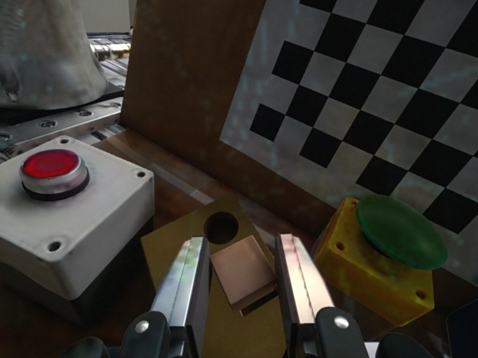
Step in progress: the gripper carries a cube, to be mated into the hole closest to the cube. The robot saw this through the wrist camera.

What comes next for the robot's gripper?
Swing the cube's back end 4.2 deg left, pivoting on its leading end. Move the cube 2.0 mm right and 2.6 mm up in the image. Then slide it straight in.

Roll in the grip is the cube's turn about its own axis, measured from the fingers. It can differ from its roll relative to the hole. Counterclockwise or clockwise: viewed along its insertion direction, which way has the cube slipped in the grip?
It has slipped counterclockwise in the grip.

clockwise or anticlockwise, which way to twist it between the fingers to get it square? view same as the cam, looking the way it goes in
clockwise
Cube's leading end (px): (243, 280)
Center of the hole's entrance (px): (251, 284)
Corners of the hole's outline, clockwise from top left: (223, 276), (258, 256), (280, 293), (242, 317)
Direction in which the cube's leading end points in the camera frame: [0.04, 0.59, 0.81]
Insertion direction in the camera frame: [0.11, 0.59, 0.80]

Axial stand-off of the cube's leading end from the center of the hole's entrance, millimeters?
Hard to tell when looking along the axis: roughly 16 to 30 mm. A side view would settle it.
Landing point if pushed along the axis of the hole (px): (247, 290)
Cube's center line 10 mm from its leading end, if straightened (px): (241, 274)
